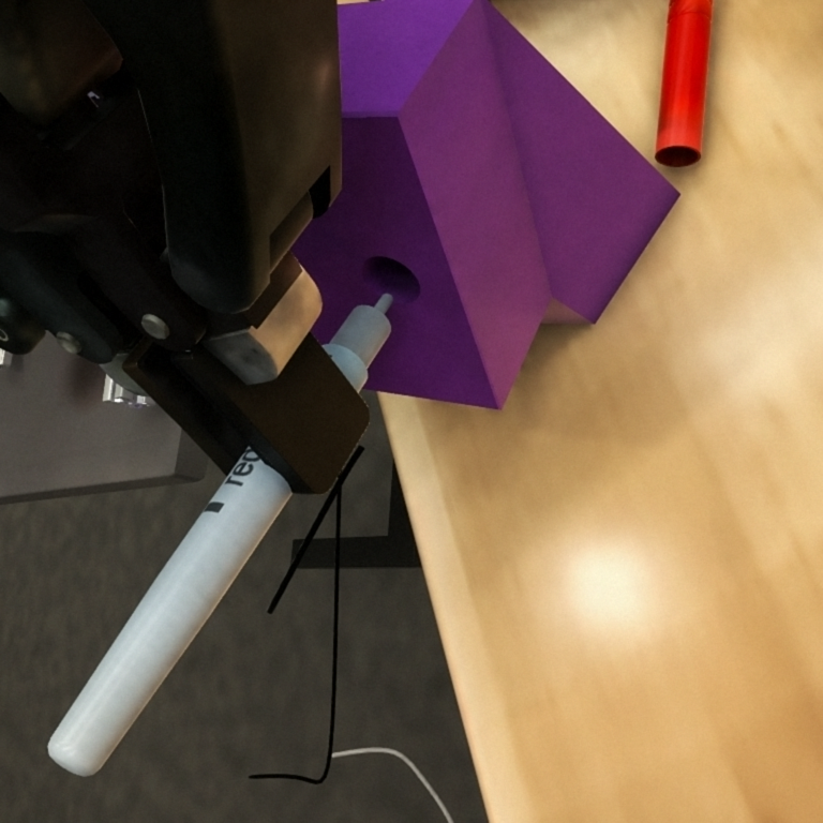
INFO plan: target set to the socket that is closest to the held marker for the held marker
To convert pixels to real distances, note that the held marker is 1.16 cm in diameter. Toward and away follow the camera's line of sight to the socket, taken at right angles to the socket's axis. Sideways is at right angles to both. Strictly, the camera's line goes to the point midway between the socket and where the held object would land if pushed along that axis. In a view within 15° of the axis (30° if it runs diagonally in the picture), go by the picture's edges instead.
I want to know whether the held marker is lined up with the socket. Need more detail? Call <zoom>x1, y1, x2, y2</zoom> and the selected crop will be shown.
<zoom>250, 170, 460, 380</zoom>
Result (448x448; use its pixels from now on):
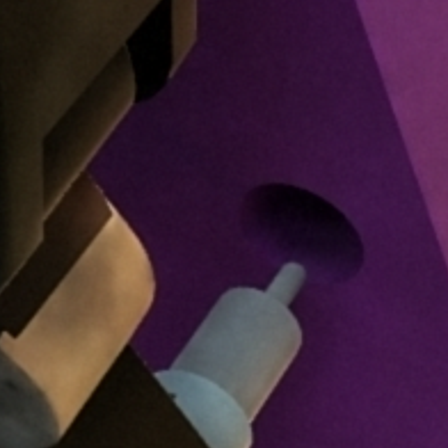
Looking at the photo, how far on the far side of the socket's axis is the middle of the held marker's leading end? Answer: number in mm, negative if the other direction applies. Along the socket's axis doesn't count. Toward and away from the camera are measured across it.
2.4
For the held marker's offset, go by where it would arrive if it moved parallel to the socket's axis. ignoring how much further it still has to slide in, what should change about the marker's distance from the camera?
make it closer
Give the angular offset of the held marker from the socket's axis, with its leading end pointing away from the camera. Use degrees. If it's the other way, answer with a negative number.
5
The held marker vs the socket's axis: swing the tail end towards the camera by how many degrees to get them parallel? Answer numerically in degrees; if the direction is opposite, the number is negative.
-5
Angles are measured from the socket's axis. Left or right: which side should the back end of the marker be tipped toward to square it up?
Right
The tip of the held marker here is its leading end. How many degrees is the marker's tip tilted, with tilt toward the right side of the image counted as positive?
3°
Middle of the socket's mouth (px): [300, 234]
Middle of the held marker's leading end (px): [298, 267]
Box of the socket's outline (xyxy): [238, 183, 364, 283]
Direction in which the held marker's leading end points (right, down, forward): [0.42, -0.70, 0.58]
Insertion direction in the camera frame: [0.39, -0.77, 0.50]
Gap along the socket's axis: 1.8 mm
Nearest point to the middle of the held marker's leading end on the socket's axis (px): [293, 247]
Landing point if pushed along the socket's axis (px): [305, 254]
